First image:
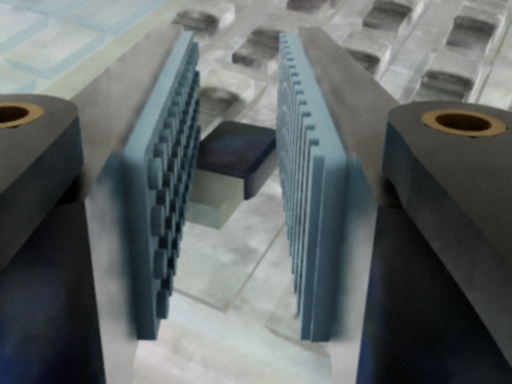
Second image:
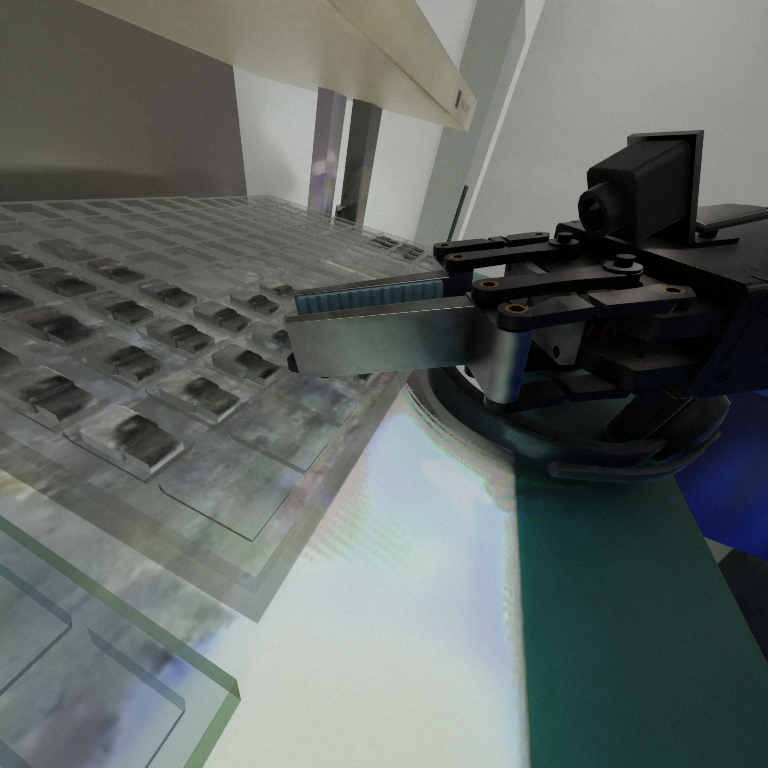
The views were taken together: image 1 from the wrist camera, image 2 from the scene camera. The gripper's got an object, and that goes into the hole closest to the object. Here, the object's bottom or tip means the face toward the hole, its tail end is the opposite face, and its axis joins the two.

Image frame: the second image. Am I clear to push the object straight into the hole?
Not yet. Swing the object's tail end 10° right, pivoting on its bottom. Turn it 5° clockwise, as seen from its tail end. Move the object 2 mm left. Then guide it straight in.
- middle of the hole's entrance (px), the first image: [226, 230]
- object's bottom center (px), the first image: [224, 187]
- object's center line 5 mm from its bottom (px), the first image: [223, 164]
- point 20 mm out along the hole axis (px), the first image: [221, 157]
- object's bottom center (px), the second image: [326, 370]
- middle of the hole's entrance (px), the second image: [318, 395]
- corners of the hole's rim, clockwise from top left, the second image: [271, 391], [297, 370], [362, 398], [342, 423]
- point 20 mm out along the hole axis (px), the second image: [323, 358]
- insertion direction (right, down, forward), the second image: [-0.22, 0.78, 0.58]
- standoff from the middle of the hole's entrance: 14 mm
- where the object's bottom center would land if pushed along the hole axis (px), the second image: [322, 395]
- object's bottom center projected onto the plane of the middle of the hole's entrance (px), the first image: [227, 236]
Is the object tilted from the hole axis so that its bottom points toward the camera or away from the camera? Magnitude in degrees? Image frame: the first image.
10° toward
